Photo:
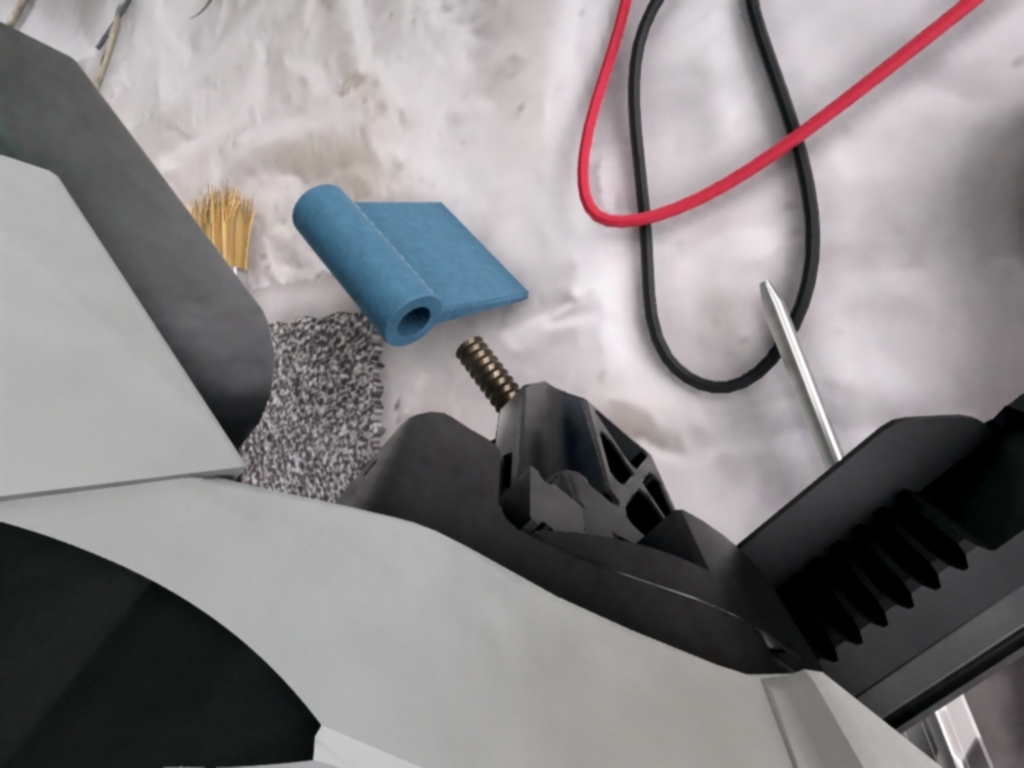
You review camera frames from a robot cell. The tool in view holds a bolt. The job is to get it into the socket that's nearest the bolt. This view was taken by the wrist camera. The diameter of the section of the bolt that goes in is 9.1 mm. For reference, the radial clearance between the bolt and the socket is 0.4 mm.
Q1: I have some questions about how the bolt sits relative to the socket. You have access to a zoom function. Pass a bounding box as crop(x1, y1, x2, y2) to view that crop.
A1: crop(320, 260, 510, 450)
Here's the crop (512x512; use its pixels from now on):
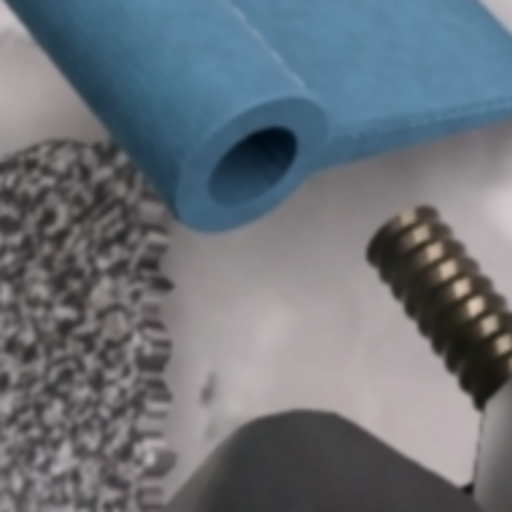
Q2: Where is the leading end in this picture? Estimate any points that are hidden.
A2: (403, 237)
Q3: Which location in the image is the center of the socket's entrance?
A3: (253, 167)
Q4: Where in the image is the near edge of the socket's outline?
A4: (233, 145)
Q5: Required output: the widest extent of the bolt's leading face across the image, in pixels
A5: 88 px
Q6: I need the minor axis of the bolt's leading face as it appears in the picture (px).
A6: 45 px
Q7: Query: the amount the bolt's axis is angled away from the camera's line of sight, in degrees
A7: 59°
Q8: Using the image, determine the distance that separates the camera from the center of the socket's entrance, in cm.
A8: 14.6 cm
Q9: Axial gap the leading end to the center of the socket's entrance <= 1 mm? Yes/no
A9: no
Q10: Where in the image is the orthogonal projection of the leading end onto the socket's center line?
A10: (335, 264)
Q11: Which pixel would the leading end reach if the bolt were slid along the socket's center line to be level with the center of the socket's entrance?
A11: (322, 144)
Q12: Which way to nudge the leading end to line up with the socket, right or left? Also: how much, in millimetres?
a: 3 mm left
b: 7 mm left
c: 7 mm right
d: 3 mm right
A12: b
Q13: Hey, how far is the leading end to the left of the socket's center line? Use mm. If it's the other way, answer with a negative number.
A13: -7
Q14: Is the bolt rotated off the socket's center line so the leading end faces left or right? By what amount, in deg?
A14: right, 4°
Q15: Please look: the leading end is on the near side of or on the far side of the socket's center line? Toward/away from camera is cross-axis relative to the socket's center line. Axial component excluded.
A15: far side
